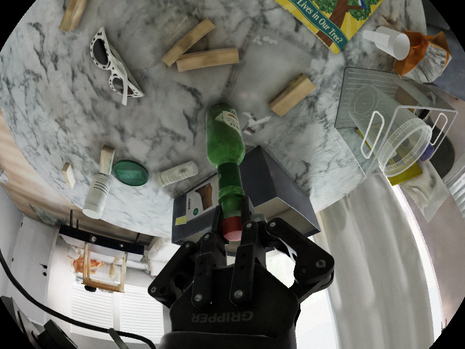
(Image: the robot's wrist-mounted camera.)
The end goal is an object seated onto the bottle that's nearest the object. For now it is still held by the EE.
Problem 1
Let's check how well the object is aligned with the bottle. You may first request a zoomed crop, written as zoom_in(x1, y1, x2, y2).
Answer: zoom_in(190, 170, 290, 270)
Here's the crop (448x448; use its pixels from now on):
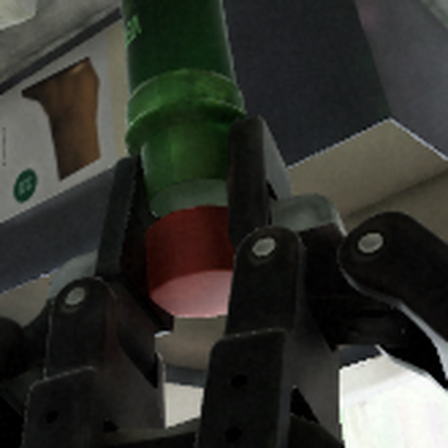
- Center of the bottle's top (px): [196, 201]
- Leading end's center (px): [202, 232]
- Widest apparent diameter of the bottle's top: 97 px
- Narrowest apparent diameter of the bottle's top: 42 px
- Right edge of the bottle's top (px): [245, 195]
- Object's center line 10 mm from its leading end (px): [207, 275]
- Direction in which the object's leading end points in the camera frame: [-0.09, -0.72, 0.69]
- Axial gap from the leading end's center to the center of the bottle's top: 7.0 mm
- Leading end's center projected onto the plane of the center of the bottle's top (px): [198, 202]
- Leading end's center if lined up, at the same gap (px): [200, 231]
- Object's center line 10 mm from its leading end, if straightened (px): [208, 277]

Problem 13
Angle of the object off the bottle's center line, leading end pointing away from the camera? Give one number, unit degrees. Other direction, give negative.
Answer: 4.8

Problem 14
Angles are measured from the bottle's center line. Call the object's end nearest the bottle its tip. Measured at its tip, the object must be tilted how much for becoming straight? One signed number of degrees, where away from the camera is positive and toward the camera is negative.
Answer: -4.8°
